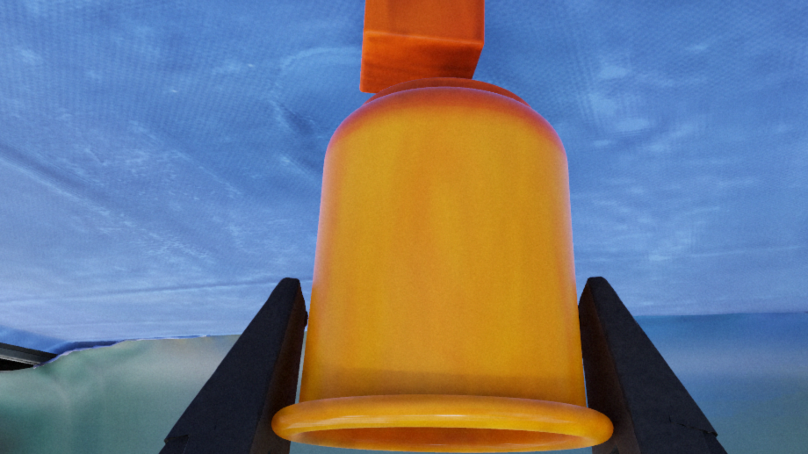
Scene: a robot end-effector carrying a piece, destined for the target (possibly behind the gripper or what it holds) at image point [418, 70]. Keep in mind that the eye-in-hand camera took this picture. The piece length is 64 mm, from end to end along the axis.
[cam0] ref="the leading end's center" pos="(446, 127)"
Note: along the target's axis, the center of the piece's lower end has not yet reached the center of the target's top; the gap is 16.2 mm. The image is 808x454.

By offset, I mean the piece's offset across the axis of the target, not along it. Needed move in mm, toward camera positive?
-4.6 mm
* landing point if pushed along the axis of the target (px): (448, 60)

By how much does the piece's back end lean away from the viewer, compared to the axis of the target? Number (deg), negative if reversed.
-2
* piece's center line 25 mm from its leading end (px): (444, 239)
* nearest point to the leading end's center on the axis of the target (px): (415, 136)

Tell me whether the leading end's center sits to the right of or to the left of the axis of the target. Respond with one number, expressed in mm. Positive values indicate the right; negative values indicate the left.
+6.5
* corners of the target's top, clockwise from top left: (362, 31), (486, 44), (465, 104), (358, 94)
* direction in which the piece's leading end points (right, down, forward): [0.02, -0.94, 0.33]

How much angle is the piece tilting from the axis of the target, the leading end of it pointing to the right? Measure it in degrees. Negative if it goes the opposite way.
0
